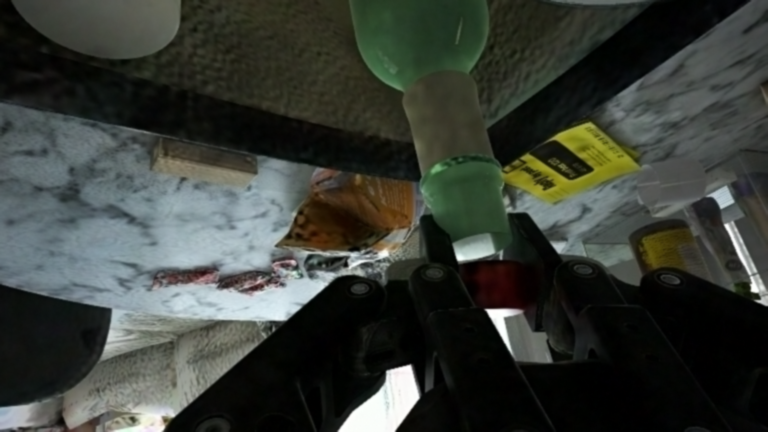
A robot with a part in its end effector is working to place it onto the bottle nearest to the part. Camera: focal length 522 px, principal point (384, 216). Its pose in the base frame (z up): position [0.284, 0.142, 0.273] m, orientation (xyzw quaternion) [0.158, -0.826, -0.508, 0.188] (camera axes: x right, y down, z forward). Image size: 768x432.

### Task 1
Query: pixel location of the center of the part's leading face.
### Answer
(482, 269)

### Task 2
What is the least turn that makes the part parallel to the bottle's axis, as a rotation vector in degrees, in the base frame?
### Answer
[8, -3, 0]

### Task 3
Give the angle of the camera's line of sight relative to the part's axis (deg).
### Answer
78°

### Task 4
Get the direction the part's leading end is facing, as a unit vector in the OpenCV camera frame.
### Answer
[-0.05, -0.95, 0.32]

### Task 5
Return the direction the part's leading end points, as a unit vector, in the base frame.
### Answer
[-0.04, -0.14, -0.99]

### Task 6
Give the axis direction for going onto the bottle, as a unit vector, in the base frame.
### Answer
[0.00, 0.00, -1.00]

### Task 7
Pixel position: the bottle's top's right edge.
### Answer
(513, 239)

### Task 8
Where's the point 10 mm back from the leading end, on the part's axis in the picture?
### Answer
(485, 302)

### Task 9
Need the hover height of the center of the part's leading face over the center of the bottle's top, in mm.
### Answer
6.8 mm

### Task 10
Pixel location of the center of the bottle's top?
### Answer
(477, 247)

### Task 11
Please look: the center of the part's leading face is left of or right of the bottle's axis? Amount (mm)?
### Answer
Left, 0.1 mm

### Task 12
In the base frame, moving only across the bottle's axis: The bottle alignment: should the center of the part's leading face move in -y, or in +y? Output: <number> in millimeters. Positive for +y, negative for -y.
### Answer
-0.3

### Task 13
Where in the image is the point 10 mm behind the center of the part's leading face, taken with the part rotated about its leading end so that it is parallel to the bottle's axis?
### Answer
(490, 301)

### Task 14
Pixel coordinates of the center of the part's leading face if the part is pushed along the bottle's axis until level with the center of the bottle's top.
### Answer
(476, 247)

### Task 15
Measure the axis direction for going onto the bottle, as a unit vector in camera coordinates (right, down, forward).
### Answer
[-0.15, -0.90, 0.41]

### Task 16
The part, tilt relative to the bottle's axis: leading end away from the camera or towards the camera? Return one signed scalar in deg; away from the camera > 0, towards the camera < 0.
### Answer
-4

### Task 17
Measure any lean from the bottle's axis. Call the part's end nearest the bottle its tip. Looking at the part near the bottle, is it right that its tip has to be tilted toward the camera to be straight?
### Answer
No

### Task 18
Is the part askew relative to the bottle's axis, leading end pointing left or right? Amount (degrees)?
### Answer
Right, 7°

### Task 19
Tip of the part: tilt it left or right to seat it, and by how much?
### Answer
Left by 7°
